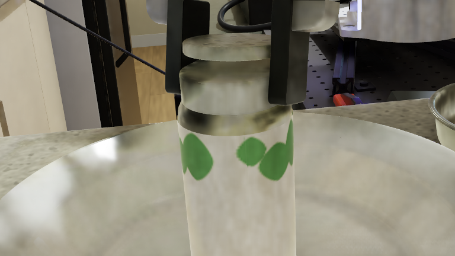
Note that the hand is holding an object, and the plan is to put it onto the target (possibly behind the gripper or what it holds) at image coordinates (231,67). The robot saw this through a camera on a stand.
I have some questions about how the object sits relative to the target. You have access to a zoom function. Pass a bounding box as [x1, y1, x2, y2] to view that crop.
[140, 0, 370, 230]
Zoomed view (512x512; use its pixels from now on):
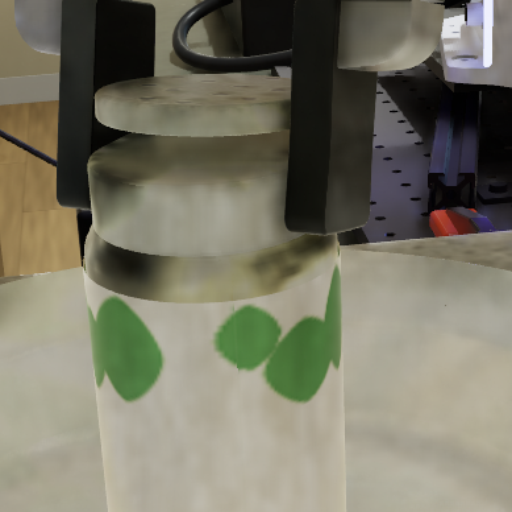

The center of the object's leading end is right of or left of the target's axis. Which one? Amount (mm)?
right, 0.9 mm

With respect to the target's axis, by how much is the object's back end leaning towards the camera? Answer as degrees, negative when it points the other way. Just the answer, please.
-6

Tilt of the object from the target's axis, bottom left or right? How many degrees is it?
left, 3°

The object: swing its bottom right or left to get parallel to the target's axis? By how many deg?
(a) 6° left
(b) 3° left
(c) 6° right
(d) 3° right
d

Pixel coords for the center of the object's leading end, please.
[208, 117]

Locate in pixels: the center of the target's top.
[204, 149]

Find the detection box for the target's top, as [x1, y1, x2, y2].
[87, 117, 322, 186]

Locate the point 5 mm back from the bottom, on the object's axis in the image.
[207, 88]

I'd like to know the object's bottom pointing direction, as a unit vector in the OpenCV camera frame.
[0.01, 0.96, 0.29]

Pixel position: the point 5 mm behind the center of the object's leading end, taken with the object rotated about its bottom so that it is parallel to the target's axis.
[206, 88]

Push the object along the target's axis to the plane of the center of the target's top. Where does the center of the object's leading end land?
[209, 145]
